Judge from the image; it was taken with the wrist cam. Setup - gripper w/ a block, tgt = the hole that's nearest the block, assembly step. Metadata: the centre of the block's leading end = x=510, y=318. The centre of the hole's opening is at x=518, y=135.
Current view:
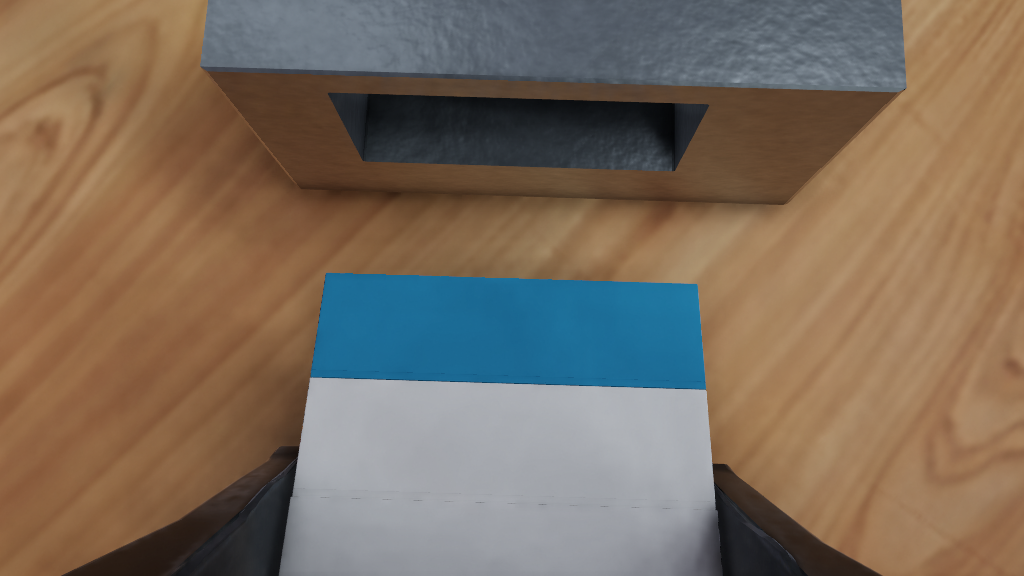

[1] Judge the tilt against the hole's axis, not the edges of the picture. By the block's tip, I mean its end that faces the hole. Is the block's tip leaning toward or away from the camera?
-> It's leaning away from the camera.
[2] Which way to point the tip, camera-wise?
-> Toward the camera.
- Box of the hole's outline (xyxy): [327, 92, 710, 171]
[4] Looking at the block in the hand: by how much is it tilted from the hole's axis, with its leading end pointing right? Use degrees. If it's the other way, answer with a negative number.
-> 0
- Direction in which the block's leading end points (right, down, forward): [0.03, -0.89, 0.46]
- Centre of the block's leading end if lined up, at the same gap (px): x=511, y=314
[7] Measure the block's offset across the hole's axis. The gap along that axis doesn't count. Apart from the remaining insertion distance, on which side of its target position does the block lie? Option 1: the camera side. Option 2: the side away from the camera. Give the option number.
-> 2
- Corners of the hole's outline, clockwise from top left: x=327, y=92, x=710, y=104, x=674, y=171, x=363, y=161
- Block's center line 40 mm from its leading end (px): x=503, y=537
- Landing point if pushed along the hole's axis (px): x=517, y=144
